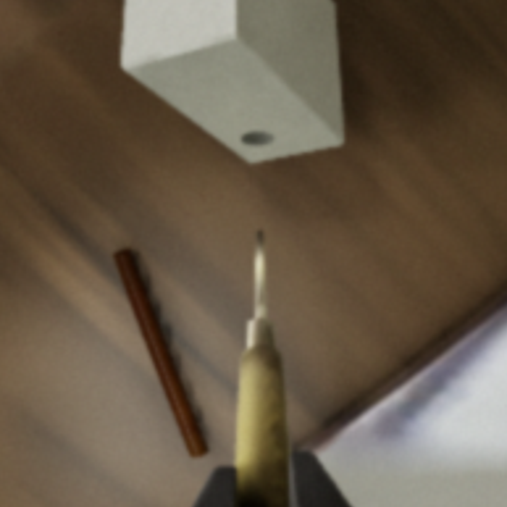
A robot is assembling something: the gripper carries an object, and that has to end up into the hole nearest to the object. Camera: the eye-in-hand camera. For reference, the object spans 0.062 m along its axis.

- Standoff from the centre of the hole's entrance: 13.2 mm
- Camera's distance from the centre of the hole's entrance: 13.4 cm
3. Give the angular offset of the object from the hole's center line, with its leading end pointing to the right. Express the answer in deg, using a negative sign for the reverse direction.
0
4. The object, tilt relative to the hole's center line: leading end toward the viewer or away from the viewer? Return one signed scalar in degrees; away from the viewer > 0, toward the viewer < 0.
11
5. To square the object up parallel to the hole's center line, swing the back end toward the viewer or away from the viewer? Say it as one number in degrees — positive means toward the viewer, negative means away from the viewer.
-11
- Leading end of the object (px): (259, 229)
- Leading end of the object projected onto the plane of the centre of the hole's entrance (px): (258, 155)
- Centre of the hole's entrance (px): (257, 138)
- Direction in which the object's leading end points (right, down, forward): [-0.03, -0.85, 0.52]
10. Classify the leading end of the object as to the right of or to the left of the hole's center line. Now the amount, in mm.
0.0 mm
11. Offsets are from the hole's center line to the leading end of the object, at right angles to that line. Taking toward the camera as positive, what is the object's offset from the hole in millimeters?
-6.9 mm
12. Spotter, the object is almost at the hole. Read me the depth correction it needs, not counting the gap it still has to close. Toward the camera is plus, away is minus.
+6.9 mm
